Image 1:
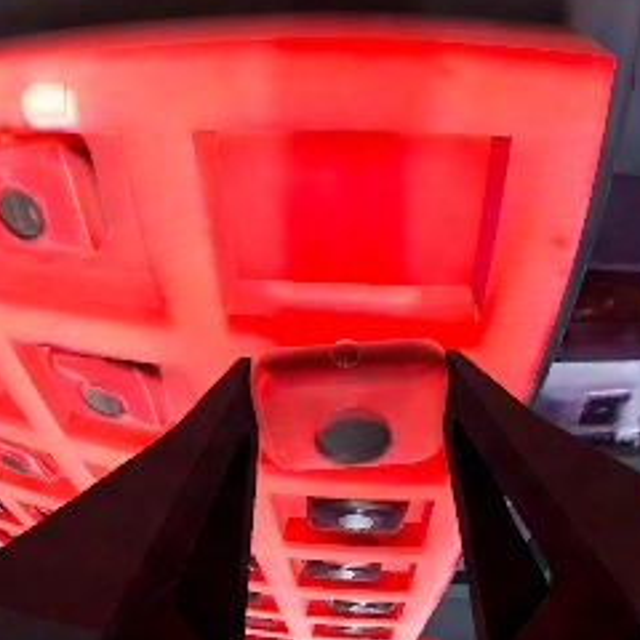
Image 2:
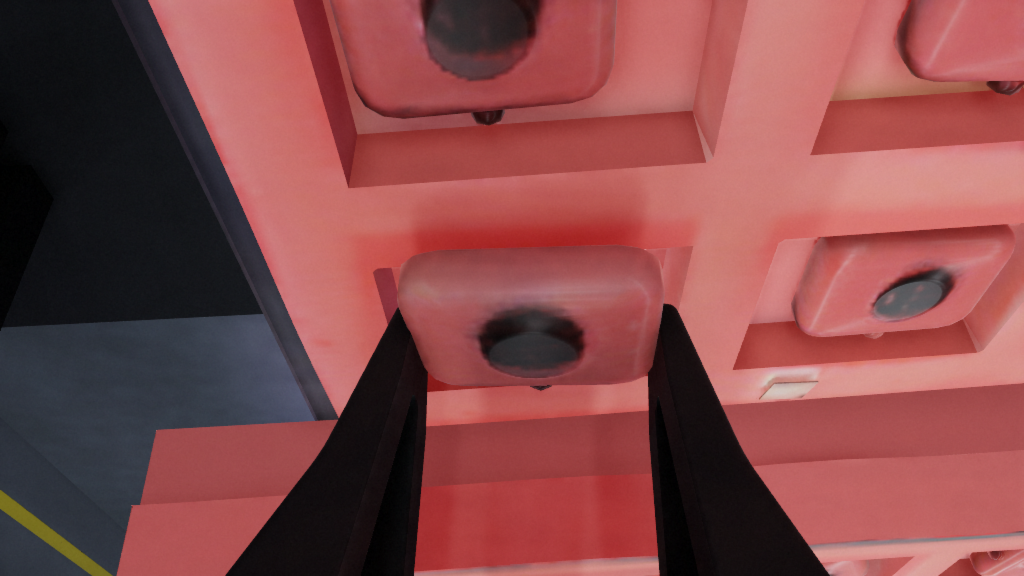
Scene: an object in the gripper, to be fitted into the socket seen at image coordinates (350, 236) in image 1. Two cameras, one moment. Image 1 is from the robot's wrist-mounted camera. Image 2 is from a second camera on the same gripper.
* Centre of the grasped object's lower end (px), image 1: [350, 397]
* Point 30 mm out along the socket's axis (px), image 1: [340, 340]
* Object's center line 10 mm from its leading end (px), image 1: [352, 430]
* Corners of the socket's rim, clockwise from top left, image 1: [190, 129], [513, 135], [479, 322], [222, 313]
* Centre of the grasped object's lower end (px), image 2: [534, 301]
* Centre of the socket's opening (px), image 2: [534, 327]
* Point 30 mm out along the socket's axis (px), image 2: [547, 456]
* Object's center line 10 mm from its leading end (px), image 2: [533, 354]
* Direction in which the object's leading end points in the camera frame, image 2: [0.03, -0.85, 0.53]
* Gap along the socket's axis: 17 mm
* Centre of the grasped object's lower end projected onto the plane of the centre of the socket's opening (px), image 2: [526, 228]
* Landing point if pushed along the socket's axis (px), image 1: [354, 344]

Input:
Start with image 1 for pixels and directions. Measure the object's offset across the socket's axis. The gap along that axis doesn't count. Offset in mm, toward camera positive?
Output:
-32 mm

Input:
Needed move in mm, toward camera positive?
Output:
32 mm

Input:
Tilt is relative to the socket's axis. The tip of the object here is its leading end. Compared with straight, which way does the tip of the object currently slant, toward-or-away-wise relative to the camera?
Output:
Away from the camera

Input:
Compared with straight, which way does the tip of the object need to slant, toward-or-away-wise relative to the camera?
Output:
Toward the camera

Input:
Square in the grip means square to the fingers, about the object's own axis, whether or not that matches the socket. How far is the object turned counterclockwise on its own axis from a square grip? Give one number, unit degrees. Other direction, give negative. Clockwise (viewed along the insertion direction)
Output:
2.6

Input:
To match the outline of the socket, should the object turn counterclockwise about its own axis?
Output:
No

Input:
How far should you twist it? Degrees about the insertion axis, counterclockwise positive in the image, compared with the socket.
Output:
-3.6

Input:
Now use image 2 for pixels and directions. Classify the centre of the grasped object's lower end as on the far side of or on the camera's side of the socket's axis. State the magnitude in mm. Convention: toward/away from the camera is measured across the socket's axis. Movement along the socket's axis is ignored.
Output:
Camera's side, 32 mm

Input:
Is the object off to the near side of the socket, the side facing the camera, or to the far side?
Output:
near
